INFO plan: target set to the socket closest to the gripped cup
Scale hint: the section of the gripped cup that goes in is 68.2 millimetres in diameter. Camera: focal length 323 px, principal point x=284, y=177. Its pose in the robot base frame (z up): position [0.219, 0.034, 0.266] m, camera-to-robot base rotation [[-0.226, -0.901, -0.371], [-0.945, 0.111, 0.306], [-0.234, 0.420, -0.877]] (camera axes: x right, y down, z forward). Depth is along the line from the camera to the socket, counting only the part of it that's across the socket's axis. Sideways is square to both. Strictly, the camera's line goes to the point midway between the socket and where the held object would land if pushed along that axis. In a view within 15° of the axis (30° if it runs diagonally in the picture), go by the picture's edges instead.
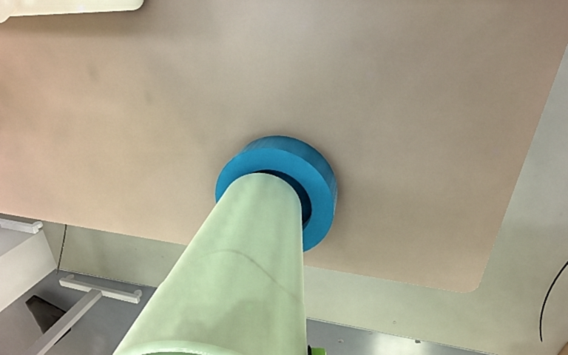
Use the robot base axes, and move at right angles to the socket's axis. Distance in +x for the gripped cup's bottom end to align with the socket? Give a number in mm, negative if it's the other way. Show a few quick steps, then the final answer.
Move right ≈ 7.1 mm, along [-0.64, -0.77, 0.00]
Move away from the camera ≈ -1.3 mm, along [-0.77, 0.64, 0.00]
x: 7.1 × -0.64 + -1.3 × -0.77 = -3.5 mm
Answer: -3.5
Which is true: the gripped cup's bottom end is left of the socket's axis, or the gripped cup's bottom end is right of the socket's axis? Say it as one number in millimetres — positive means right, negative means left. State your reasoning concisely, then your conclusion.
Leading end at x=262, y=207, socket at x=272, y=206
Gap along the axis ≈ 6.3 mm
Pushed straight in, it lands at x=264, y=203
Its miss has a component of 8.2 px left
Scale that way ≈ 1.16 px/mm
Offset = 8.2 / 1.16 = 7.1 mm
Answer: -7.1
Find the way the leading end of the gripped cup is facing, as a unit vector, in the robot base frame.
[0.06, 0.13, -0.99]
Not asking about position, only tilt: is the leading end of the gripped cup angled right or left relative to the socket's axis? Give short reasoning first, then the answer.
Leading end at x=262, y=207
50 mm back along its center line: x=251, y=244
If it were straight, that would be at x=241, y=242
The difference has a component of 9.9 px right
At about 1.4 px/mm, that's 9.9 / 1.4 = 7.1 mm
Its back end leans asin(7.1 / 50) = 8° that way, so its leading end points left
Answer: left
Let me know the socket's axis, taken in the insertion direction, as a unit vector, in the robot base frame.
[0.00, 0.00, -1.00]
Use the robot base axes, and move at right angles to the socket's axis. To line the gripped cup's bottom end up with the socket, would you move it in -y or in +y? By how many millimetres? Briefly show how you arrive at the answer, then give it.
Move right ≈ 7.1 mm, along [-0.64, -0.77, 0.00]
Move away from the camera ≈ -1.3 mm, along [-0.77, 0.64, 0.00]
y: 7.1 × -0.77 + -1.3 × 0.64 = -6.3 mm
Answer: -y, 6.3 mm
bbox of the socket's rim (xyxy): [234, 169, 311, 239]
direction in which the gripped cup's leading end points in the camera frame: [0.09, -0.46, 0.89]
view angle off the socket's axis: 34°
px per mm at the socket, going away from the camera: 1.0
